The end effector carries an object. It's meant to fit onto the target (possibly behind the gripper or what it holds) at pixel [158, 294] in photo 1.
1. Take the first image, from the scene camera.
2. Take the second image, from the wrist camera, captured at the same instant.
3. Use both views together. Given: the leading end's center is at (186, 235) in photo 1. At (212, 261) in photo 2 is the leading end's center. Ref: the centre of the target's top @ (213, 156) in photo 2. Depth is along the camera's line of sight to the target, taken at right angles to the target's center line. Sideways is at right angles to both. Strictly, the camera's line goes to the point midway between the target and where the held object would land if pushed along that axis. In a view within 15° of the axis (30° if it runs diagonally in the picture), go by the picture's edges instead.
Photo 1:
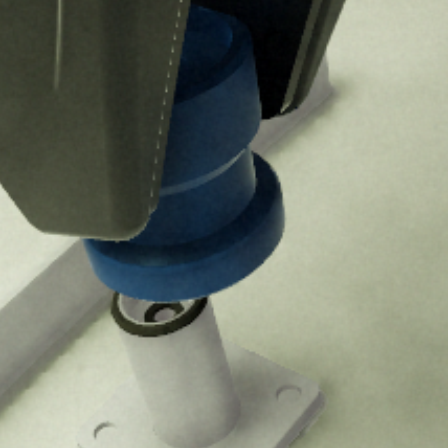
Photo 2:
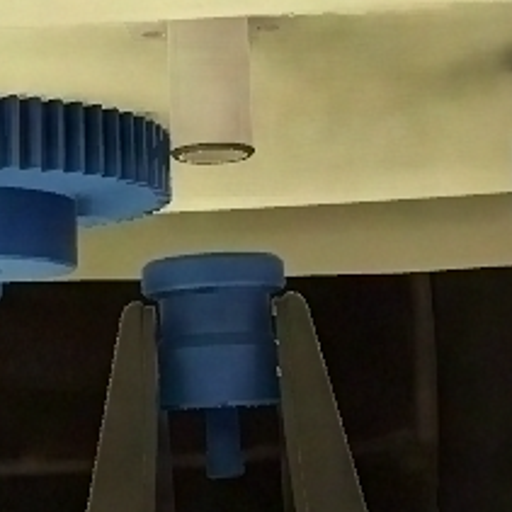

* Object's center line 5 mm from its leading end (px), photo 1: (173, 179)
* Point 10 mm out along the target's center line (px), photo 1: (130, 197)
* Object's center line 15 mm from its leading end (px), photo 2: (220, 405)
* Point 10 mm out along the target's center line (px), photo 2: (217, 255)
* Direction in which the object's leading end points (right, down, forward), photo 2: [-0.05, -0.95, 0.30]
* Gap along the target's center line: 9.7 mm
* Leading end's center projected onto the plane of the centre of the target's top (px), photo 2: (208, 169)
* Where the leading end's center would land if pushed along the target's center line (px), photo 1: (211, 330)
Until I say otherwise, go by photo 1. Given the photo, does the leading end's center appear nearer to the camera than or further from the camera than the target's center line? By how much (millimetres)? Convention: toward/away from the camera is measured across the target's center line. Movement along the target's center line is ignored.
5.8 mm nearer
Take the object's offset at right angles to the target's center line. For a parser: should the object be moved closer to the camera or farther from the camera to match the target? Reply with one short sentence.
It should be moved farther from the camera.
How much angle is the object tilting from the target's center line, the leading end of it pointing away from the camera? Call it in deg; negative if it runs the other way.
-1
